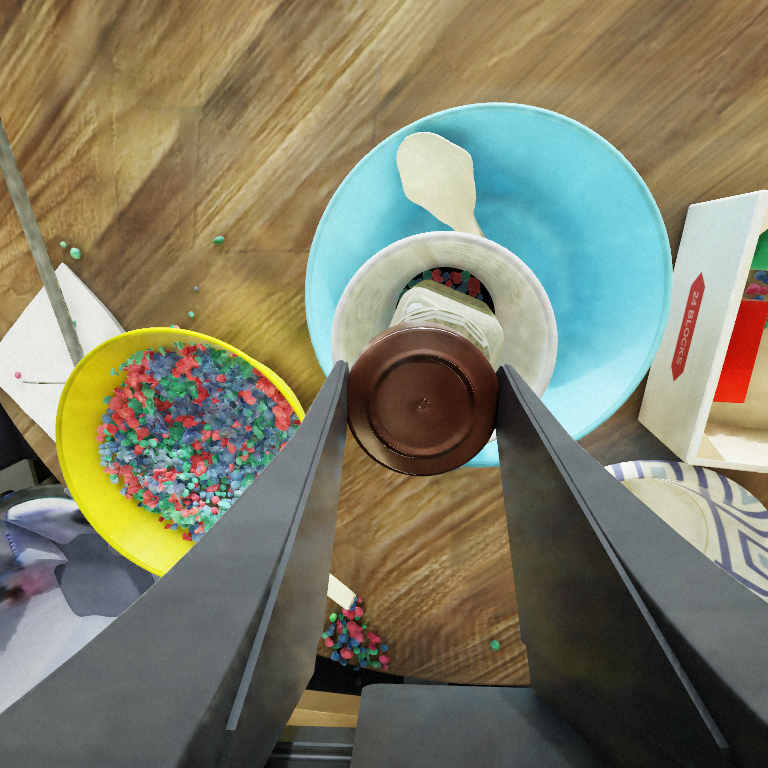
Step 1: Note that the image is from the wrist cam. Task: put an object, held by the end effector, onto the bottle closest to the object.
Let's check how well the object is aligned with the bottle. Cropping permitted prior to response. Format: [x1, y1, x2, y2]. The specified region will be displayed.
[320, 260, 540, 480]
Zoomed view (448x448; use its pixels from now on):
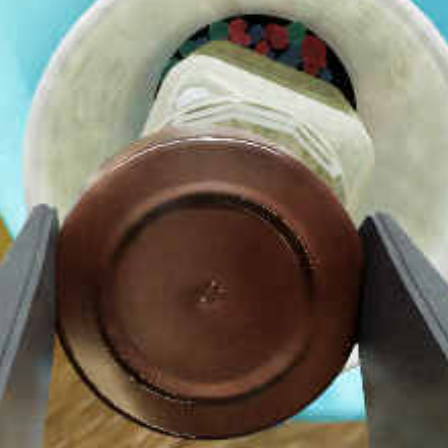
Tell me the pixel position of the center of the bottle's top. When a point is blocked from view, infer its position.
(230, 230)
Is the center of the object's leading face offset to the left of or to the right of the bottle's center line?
left
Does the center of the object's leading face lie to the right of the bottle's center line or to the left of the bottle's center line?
left
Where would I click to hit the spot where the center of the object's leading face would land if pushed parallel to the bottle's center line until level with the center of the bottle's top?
(207, 251)
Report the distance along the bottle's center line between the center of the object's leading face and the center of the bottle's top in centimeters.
Can't tell exactly when looking along the axis: about 0.60 to 2.20 cm. A look from the side would settle it.
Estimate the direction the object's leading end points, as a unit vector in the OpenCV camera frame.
[0.01, -0.25, 0.97]
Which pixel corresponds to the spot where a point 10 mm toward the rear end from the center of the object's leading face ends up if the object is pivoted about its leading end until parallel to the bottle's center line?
(197, 294)
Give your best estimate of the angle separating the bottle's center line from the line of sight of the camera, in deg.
15
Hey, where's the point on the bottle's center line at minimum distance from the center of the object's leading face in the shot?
(227, 250)
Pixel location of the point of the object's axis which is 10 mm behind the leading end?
(207, 292)
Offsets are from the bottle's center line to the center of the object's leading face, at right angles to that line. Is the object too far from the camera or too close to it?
Too far from the camera, by 4.3 mm.
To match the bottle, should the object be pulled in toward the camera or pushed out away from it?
Pulled in
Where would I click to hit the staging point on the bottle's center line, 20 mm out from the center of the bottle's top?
(224, 266)
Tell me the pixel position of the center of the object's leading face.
(202, 272)
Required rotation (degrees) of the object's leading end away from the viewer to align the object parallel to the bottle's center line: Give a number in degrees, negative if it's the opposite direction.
-3
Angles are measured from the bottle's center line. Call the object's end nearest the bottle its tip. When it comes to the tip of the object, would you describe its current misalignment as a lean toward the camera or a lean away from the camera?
Away
